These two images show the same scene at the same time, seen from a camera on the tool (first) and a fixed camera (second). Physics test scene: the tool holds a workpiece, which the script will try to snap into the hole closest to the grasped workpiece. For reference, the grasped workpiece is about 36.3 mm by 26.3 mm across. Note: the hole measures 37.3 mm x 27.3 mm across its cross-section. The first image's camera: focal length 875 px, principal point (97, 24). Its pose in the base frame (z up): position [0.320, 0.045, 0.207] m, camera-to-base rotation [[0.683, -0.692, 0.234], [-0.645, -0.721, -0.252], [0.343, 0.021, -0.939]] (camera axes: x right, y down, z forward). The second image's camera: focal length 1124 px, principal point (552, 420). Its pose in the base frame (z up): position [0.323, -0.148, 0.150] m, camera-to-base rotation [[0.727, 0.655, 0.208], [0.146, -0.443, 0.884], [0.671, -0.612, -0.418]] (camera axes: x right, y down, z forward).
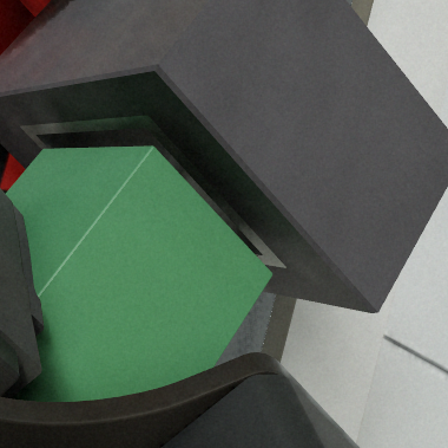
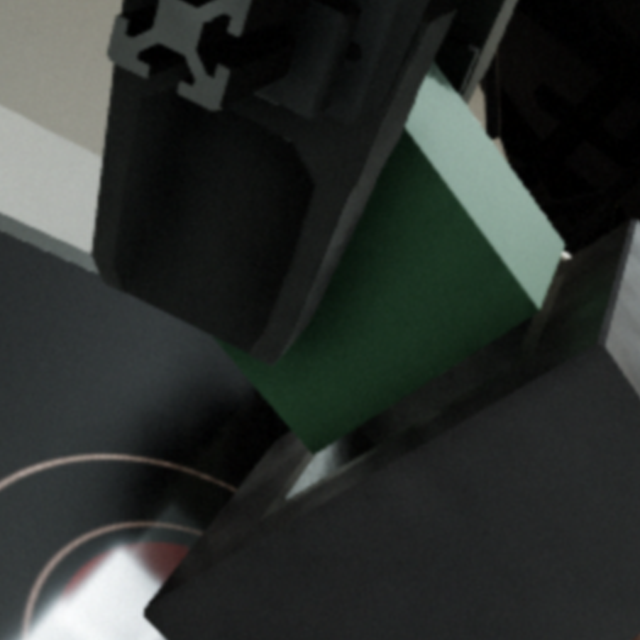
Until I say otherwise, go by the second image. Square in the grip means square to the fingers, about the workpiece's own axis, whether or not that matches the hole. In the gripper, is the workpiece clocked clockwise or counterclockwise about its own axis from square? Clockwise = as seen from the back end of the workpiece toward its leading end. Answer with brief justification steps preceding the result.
Across its leading end, its midline runs from (342, 412) to (554, 275)
Square in the fingers, that would run from (344, 411) to (553, 277)
So it's rolled about 2° counterclockwise
Answer: Counterclockwise
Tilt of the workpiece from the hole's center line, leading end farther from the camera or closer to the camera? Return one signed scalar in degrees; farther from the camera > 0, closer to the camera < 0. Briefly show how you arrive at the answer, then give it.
If it were straight, the workpiece would be seen about 79° from end-on
It's seen about 79° from end-on
Its back end leans 79 - 79 = 0°
Answer: 0
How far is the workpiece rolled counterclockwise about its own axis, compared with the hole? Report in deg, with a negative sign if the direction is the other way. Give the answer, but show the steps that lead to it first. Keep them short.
Across its leading end, its midline runs from (342, 412) to (554, 275)
Matched to the hole, that would run from (343, 412) to (554, 276)
So it's rolled about 1° counterclockwise
Answer: 1
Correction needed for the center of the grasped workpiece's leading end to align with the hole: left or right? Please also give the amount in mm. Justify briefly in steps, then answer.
Leading end at (444, 347), hole at (419, 391)
Gap along the axis ≈ 3.2 mm
Pushed straight in, it lands at (458, 366)
Its miss has a component of 46.6 px right
Scale that way ≈ 7.45 px/mm
Offset = 46.6 / 7.45 = 6.3 mm
Answer: Left, 6.3 mm
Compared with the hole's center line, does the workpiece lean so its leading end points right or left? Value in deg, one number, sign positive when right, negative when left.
1
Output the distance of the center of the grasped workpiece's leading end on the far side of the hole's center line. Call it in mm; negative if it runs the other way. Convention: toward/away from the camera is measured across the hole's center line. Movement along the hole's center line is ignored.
-2.5
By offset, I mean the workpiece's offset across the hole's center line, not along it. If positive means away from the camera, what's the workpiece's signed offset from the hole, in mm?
-2.5 mm
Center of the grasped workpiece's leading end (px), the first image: (147, 204)
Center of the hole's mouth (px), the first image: (139, 189)
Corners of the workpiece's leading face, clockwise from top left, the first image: (43, 147), (153, 144), (274, 274), (143, 250)
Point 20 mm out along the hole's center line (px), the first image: (64, 289)
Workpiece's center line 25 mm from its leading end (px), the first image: (46, 340)
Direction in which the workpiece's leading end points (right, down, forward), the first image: [0.60, -0.68, 0.42]
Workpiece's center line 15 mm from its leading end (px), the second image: (373, 256)
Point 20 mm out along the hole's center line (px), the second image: (326, 271)
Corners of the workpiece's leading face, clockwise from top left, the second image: (368, 375), (566, 245), (540, 311), (312, 456)
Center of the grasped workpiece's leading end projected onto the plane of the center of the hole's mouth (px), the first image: (159, 188)
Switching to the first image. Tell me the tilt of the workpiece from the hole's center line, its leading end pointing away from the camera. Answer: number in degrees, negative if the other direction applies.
-1
